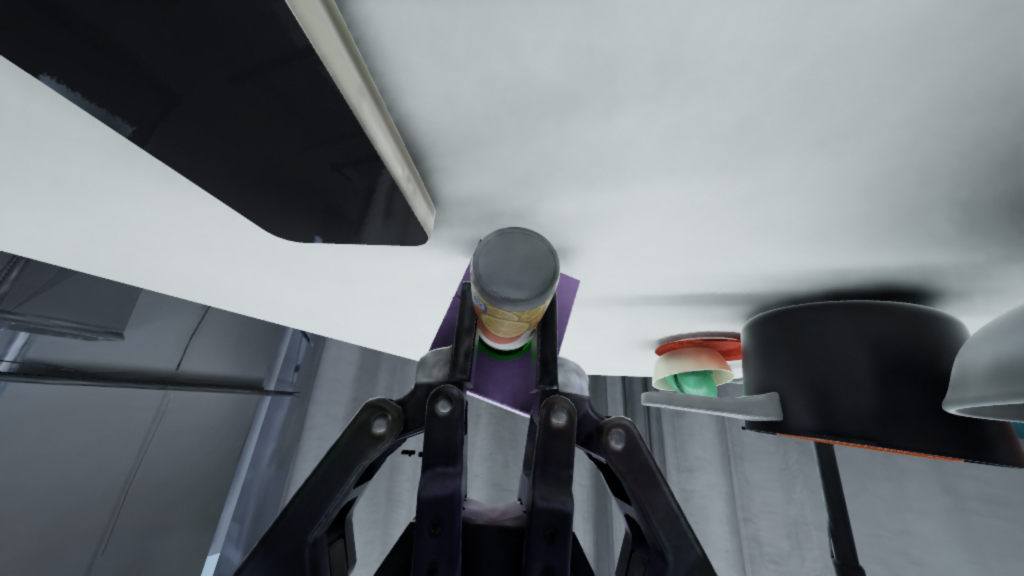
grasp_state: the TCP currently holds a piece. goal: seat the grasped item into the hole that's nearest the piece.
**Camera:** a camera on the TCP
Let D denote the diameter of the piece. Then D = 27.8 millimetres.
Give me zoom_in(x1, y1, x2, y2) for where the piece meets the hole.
zoom_in(410, 220, 590, 400)
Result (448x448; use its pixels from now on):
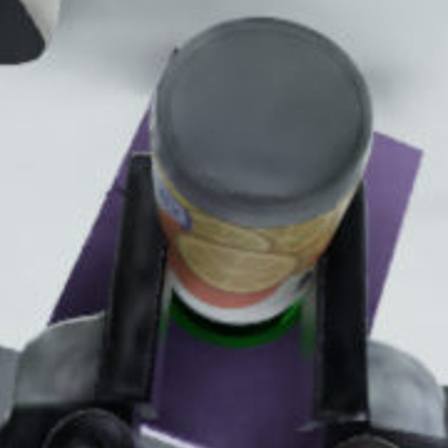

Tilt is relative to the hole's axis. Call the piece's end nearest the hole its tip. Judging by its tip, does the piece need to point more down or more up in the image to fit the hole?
up
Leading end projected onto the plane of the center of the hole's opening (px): (232, 259)
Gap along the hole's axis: 0.64 cm
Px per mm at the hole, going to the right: 5.3
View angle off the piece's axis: 20°
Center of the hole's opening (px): (236, 258)

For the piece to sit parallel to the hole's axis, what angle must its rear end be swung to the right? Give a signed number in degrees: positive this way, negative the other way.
6

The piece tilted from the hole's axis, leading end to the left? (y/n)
No
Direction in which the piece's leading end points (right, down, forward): [-0.08, 0.44, 0.90]
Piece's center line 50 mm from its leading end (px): (265, 108)
